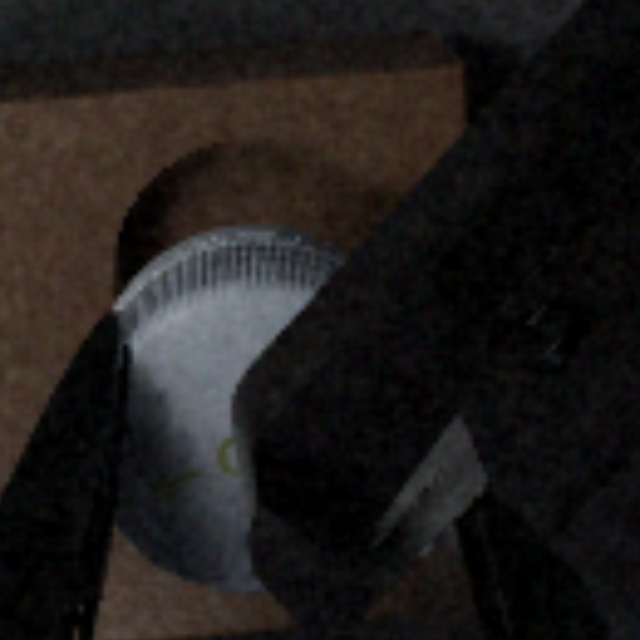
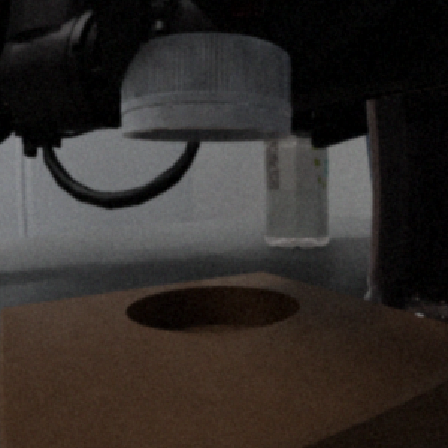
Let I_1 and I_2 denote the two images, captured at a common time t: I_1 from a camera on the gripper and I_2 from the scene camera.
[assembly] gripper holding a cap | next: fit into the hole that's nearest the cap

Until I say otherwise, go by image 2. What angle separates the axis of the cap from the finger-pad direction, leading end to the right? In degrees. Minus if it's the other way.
0

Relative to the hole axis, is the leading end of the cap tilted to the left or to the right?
left

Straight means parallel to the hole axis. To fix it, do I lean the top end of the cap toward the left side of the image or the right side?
Left side

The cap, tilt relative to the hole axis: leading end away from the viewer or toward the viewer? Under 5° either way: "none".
none

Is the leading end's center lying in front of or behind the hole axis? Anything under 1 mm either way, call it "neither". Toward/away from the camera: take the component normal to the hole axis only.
neither

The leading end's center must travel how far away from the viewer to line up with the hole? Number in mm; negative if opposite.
0
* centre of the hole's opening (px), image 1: [250, 273]
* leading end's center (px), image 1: [253, 370]
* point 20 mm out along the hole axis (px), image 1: [253, 330]
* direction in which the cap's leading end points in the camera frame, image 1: [-0.08, -0.18, 0.98]
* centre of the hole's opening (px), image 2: [212, 304]
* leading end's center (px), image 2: [206, 136]
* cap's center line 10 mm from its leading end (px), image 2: [206, 82]
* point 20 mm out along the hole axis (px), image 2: [209, 197]
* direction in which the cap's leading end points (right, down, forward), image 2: [-0.01, 0.96, 0.29]
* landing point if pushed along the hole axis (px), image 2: [211, 305]
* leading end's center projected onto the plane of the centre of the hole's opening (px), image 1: [248, 275]
